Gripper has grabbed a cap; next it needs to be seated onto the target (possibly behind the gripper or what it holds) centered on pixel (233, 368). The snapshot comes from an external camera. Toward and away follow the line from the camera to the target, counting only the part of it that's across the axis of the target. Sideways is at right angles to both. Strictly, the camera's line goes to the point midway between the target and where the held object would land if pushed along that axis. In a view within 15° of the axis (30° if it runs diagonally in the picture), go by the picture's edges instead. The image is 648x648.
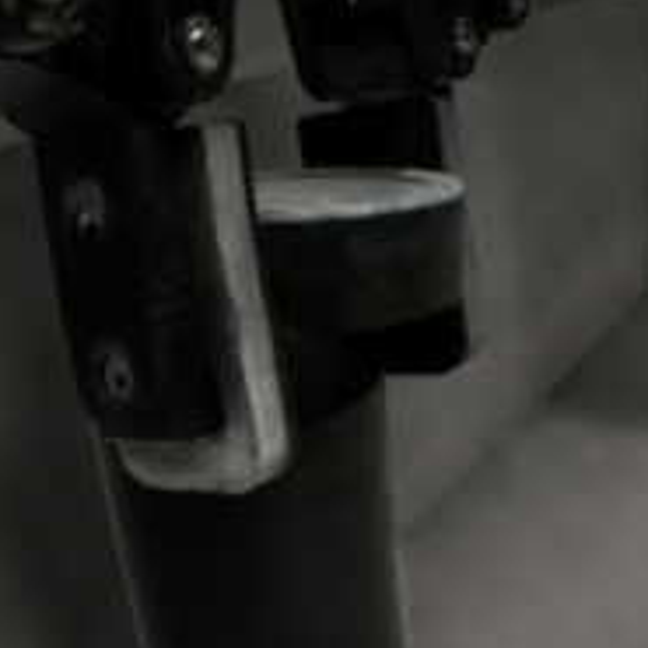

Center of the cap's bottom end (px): [302, 294]
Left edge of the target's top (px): [84, 382]
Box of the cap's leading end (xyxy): [137, 262, 467, 338]
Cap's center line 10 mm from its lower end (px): [297, 211]
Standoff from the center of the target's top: 12.7 mm
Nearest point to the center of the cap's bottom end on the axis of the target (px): [224, 277]
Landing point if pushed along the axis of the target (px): [310, 390]
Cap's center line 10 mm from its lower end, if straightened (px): [296, 214]
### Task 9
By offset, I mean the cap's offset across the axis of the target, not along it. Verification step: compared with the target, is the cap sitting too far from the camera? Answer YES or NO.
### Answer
NO
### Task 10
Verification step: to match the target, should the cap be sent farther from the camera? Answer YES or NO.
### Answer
YES
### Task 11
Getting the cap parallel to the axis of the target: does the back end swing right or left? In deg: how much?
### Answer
Left, 1°
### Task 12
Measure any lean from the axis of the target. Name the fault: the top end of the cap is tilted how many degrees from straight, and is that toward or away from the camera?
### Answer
8 degrees away from the camera
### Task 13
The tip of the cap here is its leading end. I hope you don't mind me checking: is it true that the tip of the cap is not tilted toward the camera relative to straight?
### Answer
No
